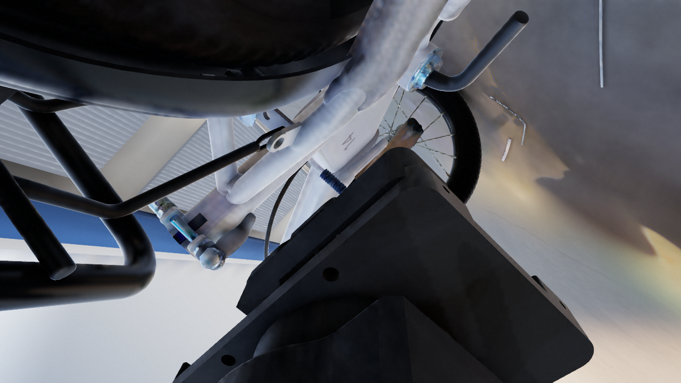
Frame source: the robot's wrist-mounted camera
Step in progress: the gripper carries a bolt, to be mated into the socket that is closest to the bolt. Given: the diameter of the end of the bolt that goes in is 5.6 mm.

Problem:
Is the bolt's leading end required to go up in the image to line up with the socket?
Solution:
No
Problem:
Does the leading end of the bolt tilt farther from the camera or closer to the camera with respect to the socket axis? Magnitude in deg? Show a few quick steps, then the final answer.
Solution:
If it were straight, the bolt would be seen about 75° from end-on
It's seen about 76° from end-on
Its rear end leans 76 - 75 = 1° farther from the camera, so its leading end points closer to the camera
Answer: 1° closer
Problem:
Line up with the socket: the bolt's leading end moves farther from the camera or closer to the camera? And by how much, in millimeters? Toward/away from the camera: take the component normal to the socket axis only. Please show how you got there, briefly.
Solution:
Leading end at [323, 173], socket at [278, 143]
Gap along the axis ≈ 25.8 mm
Pushed straight in, it lands at [288, 140]
Its miss has a component of 5.1 px farther from the camera
Scale that way ≈ 0.76 px/mm
Offset = 5.1 / 0.76 = 6.7 mm
Answer: 6.7 mm closer
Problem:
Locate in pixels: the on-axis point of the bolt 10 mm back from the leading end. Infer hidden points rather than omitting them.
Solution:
[337, 185]
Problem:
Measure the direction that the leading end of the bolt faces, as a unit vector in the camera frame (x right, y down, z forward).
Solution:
[-0.73, -0.66, 0.18]
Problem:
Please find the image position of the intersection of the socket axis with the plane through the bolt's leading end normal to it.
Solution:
[314, 176]
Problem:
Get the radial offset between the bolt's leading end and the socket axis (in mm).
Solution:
7.9
